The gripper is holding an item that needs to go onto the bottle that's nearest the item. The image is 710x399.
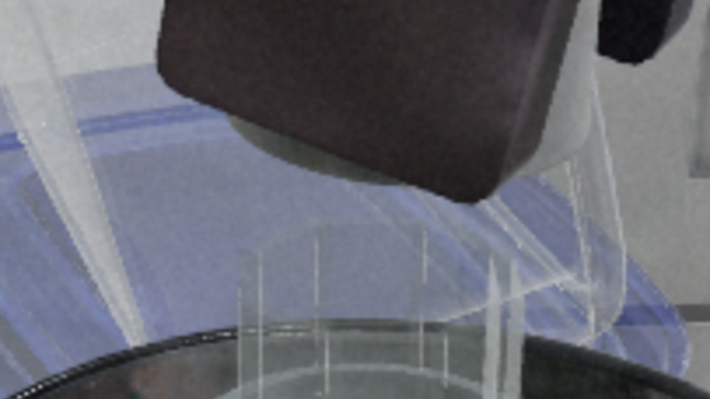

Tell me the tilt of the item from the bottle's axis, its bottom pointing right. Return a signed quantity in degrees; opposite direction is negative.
-1.6

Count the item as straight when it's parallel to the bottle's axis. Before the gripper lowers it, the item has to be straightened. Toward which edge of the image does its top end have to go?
Left

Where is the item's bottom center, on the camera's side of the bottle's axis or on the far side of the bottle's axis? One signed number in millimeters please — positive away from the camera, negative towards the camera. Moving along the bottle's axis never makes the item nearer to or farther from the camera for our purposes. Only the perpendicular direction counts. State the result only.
11

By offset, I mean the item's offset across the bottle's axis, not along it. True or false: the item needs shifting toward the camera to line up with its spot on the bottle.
True

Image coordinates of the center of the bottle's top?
(379, 275)

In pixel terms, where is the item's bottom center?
(406, 114)

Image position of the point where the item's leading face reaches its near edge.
(403, 190)

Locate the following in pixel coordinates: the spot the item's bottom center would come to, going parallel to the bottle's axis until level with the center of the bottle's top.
(402, 198)
